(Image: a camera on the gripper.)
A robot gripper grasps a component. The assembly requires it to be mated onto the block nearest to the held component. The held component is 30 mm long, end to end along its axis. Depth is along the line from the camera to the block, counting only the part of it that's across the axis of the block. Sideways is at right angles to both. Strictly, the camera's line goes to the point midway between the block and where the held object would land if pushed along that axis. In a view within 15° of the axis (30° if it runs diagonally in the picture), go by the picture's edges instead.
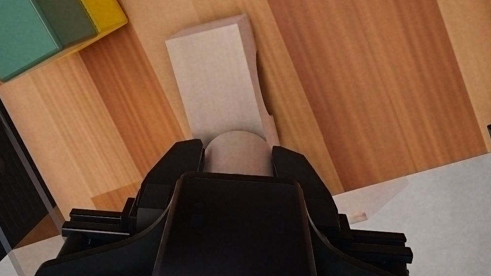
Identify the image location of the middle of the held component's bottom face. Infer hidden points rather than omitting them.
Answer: (238, 162)
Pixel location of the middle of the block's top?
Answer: (220, 108)
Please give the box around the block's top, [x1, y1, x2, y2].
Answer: [163, 22, 275, 184]
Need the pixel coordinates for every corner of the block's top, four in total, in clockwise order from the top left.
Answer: (163, 40), (237, 22), (275, 173), (205, 184)
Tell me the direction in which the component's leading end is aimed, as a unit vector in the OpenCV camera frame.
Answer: [0.07, -0.40, 0.92]
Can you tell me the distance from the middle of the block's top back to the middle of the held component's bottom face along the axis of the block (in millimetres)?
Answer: 3.7 mm
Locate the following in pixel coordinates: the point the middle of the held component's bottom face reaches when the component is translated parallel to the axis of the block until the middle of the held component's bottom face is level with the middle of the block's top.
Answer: (240, 158)
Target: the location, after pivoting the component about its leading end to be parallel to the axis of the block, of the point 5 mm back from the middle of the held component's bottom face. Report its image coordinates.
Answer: (236, 167)
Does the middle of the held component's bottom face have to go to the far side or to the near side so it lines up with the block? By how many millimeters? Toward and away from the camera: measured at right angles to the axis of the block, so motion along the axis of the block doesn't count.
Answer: near side, 15.9 mm
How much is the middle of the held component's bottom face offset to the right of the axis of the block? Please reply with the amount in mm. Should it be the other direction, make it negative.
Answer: 15.2
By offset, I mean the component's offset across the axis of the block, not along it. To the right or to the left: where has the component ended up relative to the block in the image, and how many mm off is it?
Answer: To the right, 15.2 mm
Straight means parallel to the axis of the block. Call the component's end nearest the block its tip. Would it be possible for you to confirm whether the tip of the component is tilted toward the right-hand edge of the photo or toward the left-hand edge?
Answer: It is tilted toward the left-hand edge.
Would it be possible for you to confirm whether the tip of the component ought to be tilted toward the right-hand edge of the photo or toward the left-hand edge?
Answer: It ought to be tilted toward the right-hand edge.
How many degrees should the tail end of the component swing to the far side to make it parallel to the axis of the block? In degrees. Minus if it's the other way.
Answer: -3
